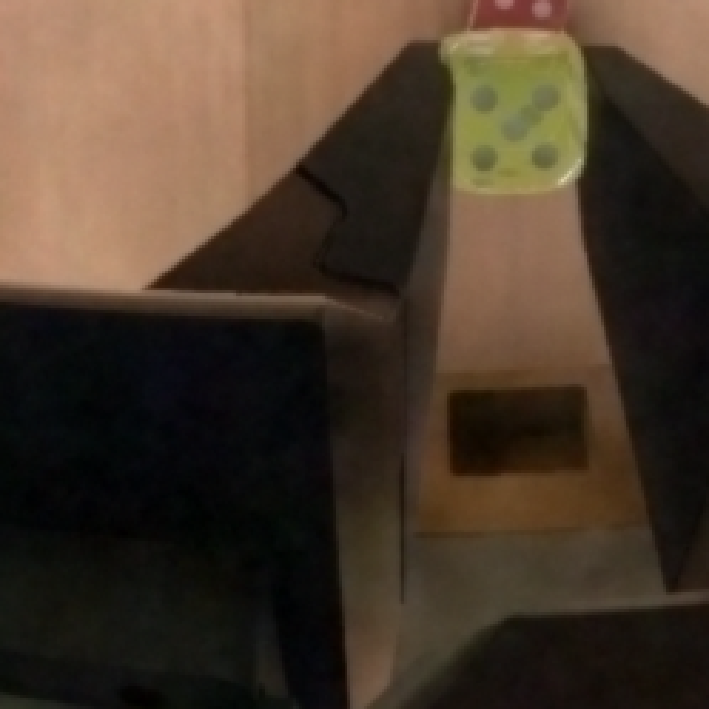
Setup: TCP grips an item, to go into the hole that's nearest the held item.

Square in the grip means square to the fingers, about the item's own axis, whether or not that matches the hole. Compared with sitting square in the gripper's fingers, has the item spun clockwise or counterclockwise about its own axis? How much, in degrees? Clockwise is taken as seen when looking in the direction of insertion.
clockwise, 1°
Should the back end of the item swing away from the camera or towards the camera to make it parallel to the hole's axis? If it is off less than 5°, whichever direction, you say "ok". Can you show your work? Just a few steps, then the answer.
If it were straight, the item would be seen about 67° from end-on
It's seen about 70° from end-on
Its back end leans 70 - 67 = 3° away from the camera, so its leading end points towards the camera
Final answer: ok
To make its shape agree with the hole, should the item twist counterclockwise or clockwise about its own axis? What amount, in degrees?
clockwise, 1°
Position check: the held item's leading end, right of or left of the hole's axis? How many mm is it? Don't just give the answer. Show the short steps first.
Leading end at (509, 171), hole at (521, 428)
Gap along the axis ≈ 37.9 mm
Pushed straight in, it lands at (509, 457)
Its miss has a component of 11.3 px left
Scale that way ≈ 8.32 px/mm
Offset = 11.3 / 8.32 = 1.4 mm
Final answer: left, 1.4 mm
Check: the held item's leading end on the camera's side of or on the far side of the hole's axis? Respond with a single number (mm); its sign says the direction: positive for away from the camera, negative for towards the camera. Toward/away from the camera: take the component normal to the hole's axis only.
-6.0
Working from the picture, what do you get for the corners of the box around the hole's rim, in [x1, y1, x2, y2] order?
[447, 384, 603, 475]
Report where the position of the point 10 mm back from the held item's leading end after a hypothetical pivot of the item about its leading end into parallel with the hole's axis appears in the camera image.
(507, 81)
